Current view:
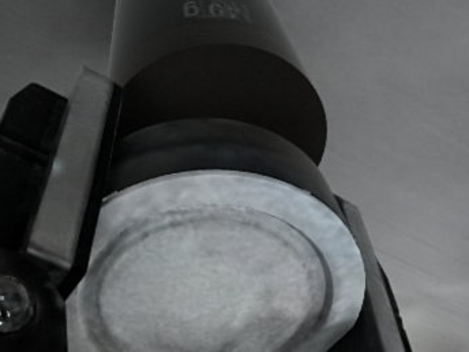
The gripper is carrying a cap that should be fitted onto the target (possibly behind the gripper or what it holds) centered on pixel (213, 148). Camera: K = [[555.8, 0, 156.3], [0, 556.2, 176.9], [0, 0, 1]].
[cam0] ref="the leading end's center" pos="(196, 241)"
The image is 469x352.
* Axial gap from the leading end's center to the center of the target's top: 23.0 mm
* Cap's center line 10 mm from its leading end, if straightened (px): (202, 294)
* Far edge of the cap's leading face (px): (211, 334)
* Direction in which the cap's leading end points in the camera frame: [-0.01, -0.55, 0.84]
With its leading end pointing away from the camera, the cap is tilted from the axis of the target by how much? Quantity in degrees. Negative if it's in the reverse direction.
4
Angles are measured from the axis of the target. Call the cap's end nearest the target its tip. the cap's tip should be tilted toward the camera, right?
yes
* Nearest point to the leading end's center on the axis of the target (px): (228, 238)
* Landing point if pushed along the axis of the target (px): (187, 151)
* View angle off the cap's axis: 40 deg
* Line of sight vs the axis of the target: 35 deg
